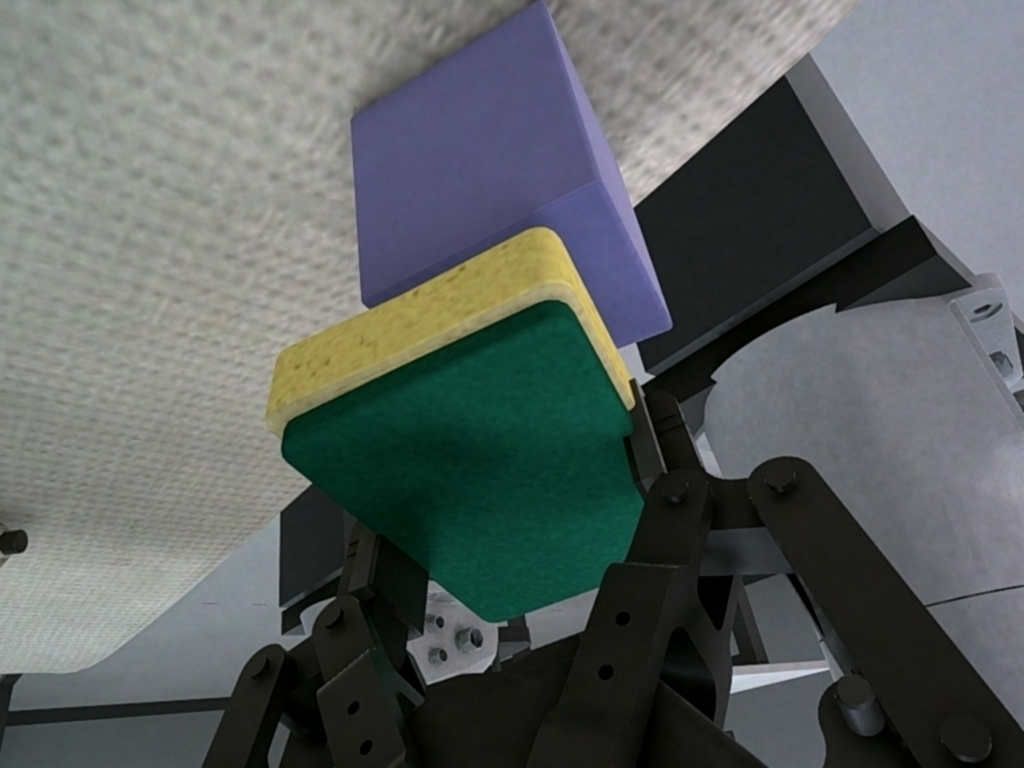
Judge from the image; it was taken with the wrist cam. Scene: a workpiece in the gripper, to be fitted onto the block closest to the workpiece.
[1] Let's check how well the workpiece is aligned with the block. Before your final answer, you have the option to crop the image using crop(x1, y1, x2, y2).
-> crop(120, 60, 750, 690)
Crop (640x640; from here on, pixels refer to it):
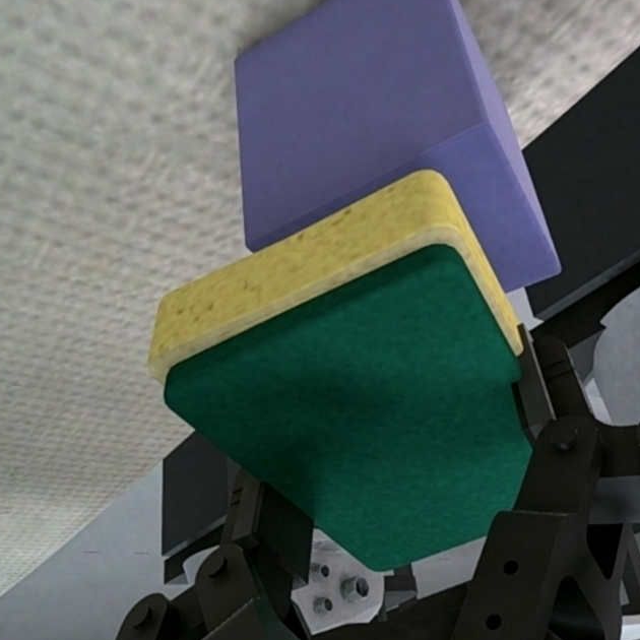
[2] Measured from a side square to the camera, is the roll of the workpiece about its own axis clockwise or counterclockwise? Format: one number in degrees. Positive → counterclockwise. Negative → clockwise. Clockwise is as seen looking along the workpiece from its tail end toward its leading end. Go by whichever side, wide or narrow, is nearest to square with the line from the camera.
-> 21
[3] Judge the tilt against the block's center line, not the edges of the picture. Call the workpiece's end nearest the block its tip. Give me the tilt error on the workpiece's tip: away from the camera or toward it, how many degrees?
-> Away from the camera, 15°
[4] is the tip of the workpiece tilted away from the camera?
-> yes
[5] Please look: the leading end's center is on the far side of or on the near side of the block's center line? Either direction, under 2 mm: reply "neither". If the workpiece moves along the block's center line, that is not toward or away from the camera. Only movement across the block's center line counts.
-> Far side
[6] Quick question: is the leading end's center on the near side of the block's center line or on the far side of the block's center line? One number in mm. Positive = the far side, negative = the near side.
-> 5
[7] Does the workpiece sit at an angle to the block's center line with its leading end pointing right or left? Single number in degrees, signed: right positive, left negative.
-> 1
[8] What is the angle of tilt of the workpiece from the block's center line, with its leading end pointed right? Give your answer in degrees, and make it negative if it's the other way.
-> 1
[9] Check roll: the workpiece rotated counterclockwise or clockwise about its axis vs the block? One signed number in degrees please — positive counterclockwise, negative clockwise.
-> -1
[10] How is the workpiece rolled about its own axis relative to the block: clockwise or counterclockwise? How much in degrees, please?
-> Clockwise, 1°
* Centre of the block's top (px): (414, 260)
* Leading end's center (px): (389, 366)
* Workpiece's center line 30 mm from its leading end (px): (403, 458)
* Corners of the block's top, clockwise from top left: (232, 243), (490, 123), (564, 274), (364, 350)
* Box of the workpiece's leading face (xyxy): [150, 158, 570, 496]
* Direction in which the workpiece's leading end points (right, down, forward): [-0.11, -0.70, 0.71]
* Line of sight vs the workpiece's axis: 48°
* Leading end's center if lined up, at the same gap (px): (433, 349)
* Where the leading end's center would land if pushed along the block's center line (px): (374, 277)
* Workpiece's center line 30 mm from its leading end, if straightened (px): (408, 472)
